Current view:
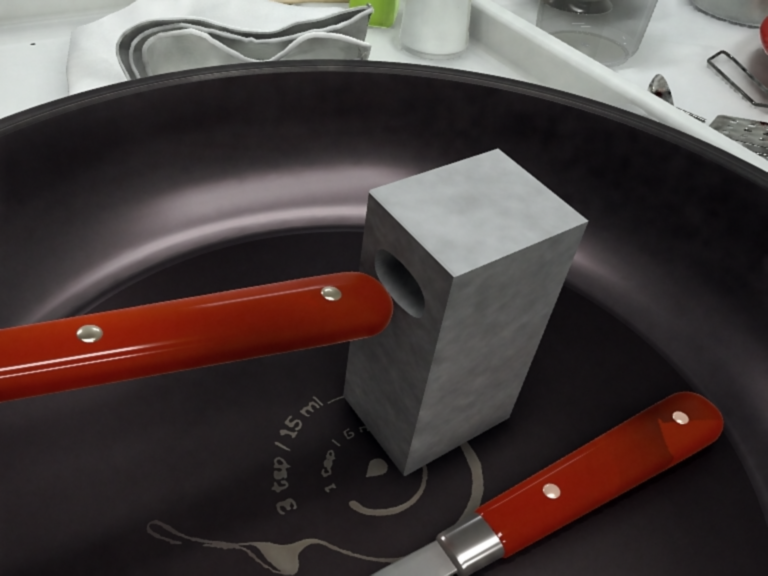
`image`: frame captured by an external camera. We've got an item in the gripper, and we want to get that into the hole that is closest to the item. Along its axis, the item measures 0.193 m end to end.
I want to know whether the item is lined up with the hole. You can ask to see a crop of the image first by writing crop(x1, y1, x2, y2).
crop(120, 186, 510, 576)
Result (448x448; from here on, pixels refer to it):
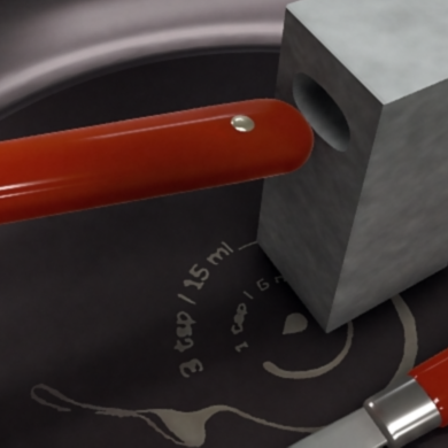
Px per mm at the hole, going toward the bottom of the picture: 4.9
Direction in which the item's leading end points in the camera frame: [0.86, -0.16, 0.49]
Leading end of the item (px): [307, 128]
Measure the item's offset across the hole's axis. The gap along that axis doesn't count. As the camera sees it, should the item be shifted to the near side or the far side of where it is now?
the near side
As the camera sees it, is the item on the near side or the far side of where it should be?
the far side
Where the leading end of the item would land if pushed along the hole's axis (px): [317, 124]
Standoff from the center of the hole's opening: 2.6 mm
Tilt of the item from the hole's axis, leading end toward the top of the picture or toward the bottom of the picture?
Down
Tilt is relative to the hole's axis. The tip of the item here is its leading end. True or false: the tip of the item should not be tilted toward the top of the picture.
False
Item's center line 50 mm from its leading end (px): [64, 175]
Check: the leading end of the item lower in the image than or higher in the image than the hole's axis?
Lower
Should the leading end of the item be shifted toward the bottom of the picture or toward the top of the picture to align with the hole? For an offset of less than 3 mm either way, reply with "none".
none
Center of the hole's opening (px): [320, 111]
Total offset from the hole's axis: 3.9 mm
